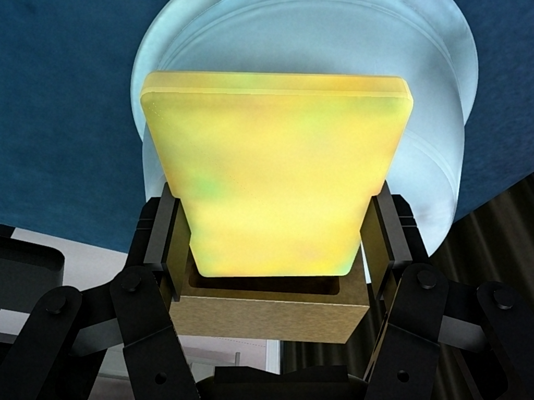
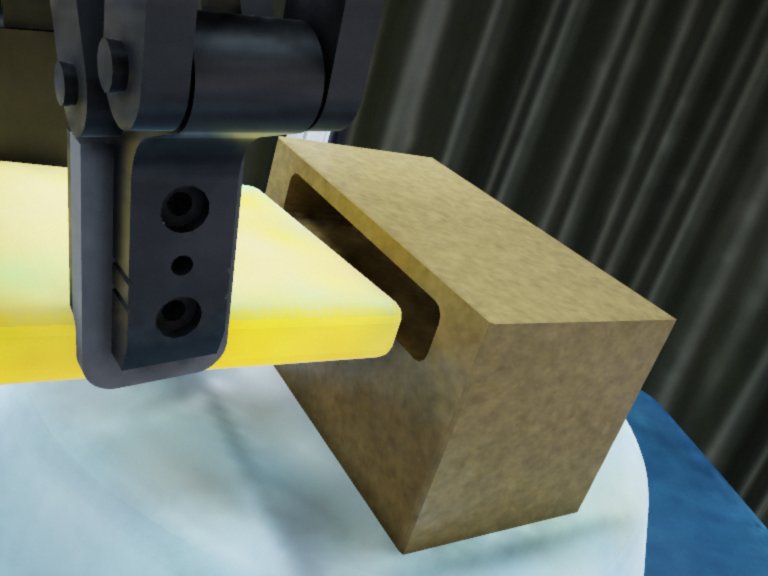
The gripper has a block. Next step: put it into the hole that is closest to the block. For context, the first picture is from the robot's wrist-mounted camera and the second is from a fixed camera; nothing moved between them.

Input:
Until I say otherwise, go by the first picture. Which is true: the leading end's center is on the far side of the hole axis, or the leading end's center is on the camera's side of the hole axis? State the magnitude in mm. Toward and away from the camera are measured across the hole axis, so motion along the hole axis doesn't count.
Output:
4 mm to the far side
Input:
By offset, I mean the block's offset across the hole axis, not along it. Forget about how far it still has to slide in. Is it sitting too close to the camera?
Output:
No
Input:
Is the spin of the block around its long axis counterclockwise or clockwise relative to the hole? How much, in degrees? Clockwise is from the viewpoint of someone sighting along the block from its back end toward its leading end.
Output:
2° counterclockwise
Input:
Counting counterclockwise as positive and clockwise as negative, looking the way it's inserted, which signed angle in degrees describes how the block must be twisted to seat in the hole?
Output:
-2°
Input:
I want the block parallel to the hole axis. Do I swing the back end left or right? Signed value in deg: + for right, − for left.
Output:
3
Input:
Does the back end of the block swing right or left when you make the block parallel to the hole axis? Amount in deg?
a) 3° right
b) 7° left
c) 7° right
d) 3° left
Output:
a
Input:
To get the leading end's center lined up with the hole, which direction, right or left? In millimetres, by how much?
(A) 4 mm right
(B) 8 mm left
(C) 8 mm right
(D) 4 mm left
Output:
D
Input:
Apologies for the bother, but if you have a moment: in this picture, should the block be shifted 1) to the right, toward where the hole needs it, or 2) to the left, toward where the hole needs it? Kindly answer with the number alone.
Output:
2
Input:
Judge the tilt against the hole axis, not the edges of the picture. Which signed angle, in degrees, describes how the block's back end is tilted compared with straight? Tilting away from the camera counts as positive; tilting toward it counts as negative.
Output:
-2°
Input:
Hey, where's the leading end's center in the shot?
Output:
[273, 266]
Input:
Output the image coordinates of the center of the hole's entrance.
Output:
[264, 278]
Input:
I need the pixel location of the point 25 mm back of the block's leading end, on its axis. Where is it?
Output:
[274, 240]
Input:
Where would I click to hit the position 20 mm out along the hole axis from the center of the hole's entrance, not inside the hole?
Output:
[267, 257]
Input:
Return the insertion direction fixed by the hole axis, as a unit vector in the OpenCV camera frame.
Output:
[-0.06, 0.62, 0.79]
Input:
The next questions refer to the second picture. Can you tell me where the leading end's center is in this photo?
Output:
[318, 260]
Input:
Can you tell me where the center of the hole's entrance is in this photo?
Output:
[348, 254]
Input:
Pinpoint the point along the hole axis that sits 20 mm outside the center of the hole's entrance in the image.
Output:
[269, 251]
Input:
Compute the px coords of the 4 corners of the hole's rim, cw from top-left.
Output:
[292, 169], [444, 308], [422, 367], [281, 216]
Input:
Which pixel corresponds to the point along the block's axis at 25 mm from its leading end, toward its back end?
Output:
[219, 257]
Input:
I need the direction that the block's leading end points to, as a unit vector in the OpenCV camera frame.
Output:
[0.79, 0.01, 0.62]
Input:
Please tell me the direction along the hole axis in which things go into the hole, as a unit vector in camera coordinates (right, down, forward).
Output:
[0.82, 0.01, 0.57]
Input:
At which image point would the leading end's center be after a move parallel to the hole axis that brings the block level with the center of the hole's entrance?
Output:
[336, 261]
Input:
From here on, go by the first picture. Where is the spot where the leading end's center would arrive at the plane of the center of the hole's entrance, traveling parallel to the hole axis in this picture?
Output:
[273, 271]
